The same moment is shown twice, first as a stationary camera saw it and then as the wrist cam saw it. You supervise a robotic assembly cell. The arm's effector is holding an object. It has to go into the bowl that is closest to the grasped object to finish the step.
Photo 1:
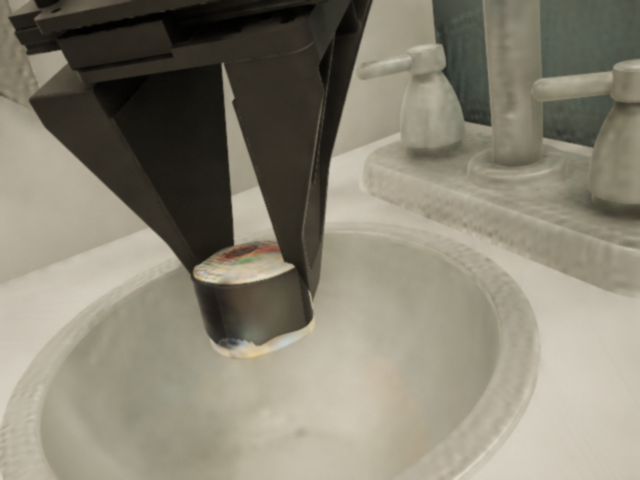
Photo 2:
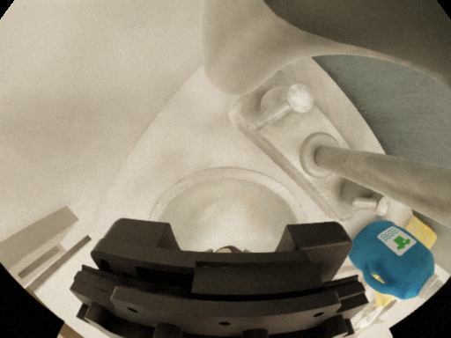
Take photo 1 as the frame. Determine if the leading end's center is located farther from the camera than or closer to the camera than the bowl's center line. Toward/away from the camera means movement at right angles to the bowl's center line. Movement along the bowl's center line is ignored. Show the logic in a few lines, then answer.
Photo 1: leading end at (261, 334), bowl at (267, 333)
Photo 2: leading end at (229, 259), bowl at (227, 251)
Let g be the gap along the axis, d the offset away from photo 1's camera, and s the offset to the right in photo 1
s ≈ -1.7 mm
In photo 1 it looks 0.3 mm out along the axis: 0.84 g + 0.55 d = 0.3
In photo 2 it looks 8.3 mm out along the axis: 0.59 g - 0.71 d - 0.38 s = 8.3
Solving: g = 4.8 mm, d = -6.8 mm
=> closer
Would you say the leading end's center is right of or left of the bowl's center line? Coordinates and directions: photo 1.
left
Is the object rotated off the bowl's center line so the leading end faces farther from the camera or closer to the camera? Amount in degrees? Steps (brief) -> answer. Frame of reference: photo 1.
Leading end at (261, 334)
20 mm back along its center line: (249, 272)
If it were straight, that would be at (246, 276)
The difference has a component of 4.4 px farther from the camera
At about 1.61 px/mm, that's 4.4 / 1.61 = 2.7 mm
Its back end leans asin(2.7 / 20) = 8° that way, so its leading end points closer to the camera
=> closer, 8°
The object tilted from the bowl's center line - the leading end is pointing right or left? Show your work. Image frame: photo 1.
Leading end at (261, 334)
20 mm back along its center line: (249, 272)
If it were straight, that would be at (246, 276)
The difference has a component of 4.2 px right
At about 3.5 px/mm, that's 4.2 / 3.5 = 1.2 mm
Its back end leans asin(1.2 / 20) = 3° that way, so its leading end points left
=> left
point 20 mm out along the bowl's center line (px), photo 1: (253, 278)
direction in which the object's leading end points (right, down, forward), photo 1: [0.14, 0.94, 0.30]
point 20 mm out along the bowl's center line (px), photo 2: (227, 264)
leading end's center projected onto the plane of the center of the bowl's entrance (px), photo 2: (229, 257)
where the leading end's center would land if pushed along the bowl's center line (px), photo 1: (265, 347)
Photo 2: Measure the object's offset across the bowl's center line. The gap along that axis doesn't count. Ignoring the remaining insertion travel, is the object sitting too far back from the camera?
Yes.
